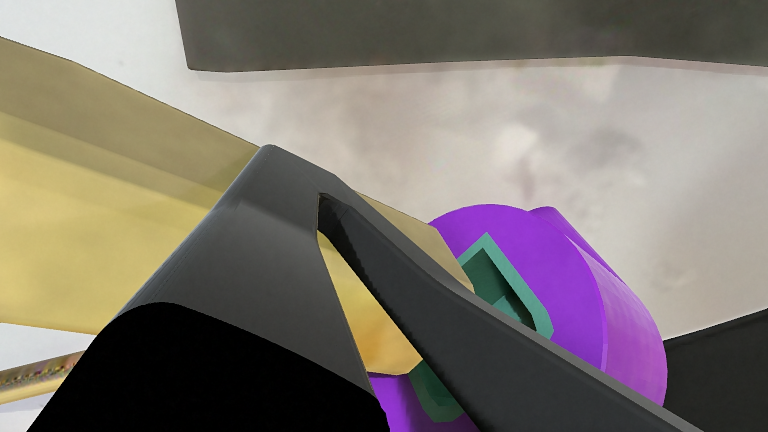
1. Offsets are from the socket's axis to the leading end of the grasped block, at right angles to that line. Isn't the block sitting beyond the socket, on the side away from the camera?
Yes
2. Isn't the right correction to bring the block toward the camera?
Yes
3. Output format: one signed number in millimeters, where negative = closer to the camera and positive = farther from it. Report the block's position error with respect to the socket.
9.2
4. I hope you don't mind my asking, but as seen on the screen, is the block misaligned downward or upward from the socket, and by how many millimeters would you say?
Upward, 2.2 mm
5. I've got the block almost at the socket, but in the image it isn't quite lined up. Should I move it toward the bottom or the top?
bottom
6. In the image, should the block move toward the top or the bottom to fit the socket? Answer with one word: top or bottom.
bottom
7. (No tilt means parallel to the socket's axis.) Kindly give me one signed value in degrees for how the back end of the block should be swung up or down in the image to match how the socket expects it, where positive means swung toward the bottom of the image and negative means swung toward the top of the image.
-2°
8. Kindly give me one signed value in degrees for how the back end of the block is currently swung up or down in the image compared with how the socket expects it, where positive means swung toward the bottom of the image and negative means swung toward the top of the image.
+2°
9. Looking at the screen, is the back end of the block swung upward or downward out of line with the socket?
downward
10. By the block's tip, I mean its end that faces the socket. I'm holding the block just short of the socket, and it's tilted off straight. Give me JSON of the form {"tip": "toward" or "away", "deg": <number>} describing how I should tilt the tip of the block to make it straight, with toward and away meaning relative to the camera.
{"tip": "away", "deg": 5}
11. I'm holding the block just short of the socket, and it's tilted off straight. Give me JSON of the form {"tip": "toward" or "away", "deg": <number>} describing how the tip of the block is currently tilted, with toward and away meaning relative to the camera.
{"tip": "toward", "deg": 5}
